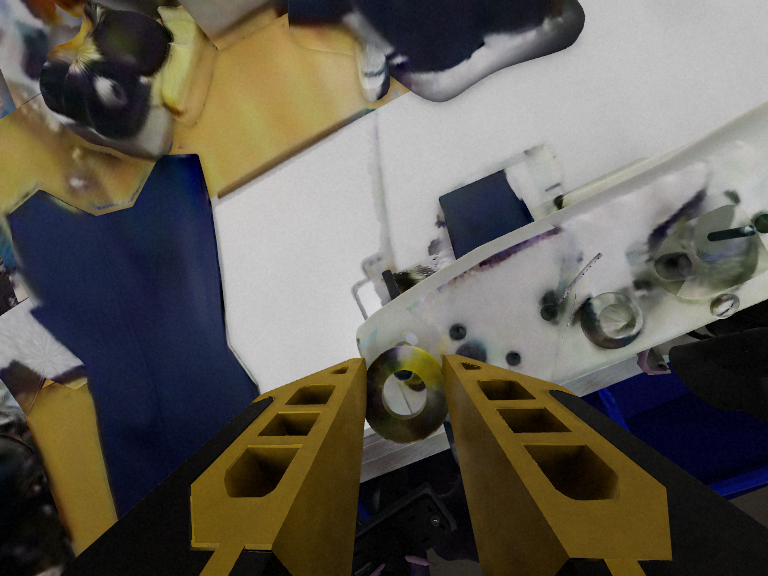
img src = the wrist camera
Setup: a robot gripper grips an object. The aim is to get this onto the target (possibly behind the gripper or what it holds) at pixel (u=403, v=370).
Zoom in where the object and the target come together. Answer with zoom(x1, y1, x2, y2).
zoom(310, 330, 440, 460)
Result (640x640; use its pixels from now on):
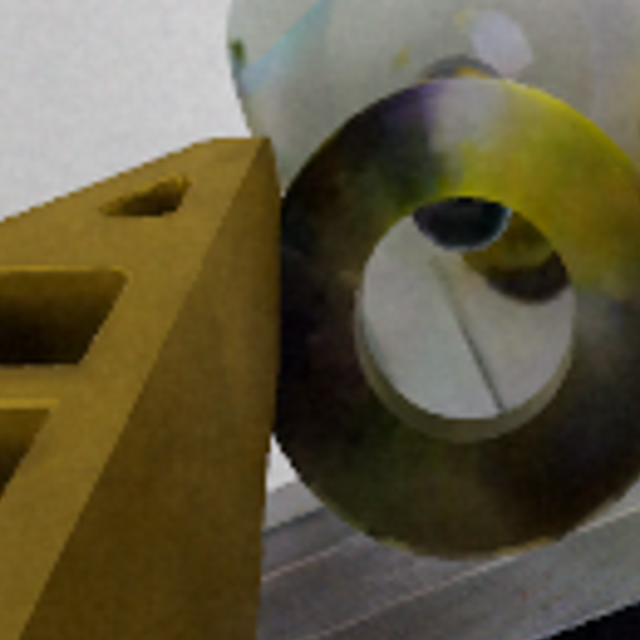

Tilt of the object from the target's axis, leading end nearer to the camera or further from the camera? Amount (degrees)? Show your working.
Leading end at (461, 298)
10 mm back along its center line: (461, 331)
If it were straight, that would be at (460, 357)
The difference has a component of 24.6 px nearer to the camera
At about 13.21 px/mm, that's 24.6 / 13.21 = 1.9 mm
Its back end leans asin(1.9 / 10) = 11° that way, so its leading end points further from the camera
=> further, 11 degrees

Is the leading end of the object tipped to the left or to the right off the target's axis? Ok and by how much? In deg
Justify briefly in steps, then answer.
Leading end at (461, 298)
10 mm back along its center line: (461, 331)
If it were straight, that would be at (460, 357)
The difference has a component of 0.1 px to the right
At about 13.26 px/mm, that's 0.1 / 13.26 = 0.0 mm
Its back end leans asin(0.0 / 10) = 0° that way
=> 0 degrees
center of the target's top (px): (460, 201)
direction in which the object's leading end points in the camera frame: [0.09, 0.19, 0.98]
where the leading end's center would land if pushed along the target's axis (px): (462, 199)
